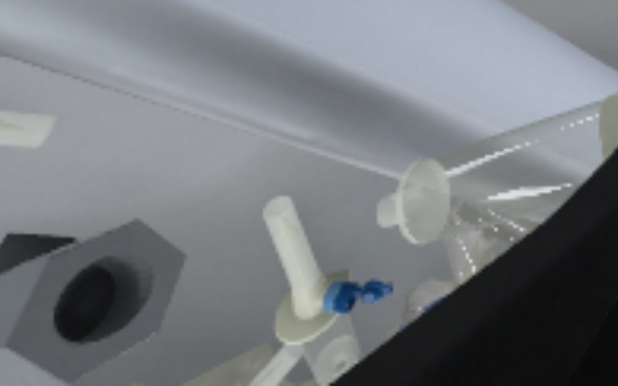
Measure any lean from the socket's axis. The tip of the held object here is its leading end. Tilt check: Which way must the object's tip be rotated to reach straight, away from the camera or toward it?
The tip must be rotated 14° away from the camera.

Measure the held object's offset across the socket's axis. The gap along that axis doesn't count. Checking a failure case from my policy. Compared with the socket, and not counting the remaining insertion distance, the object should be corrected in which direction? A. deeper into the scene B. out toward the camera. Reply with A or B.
B

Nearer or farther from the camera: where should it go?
nearer

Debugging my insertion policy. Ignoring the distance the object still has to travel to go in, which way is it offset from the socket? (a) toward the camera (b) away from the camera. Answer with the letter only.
b
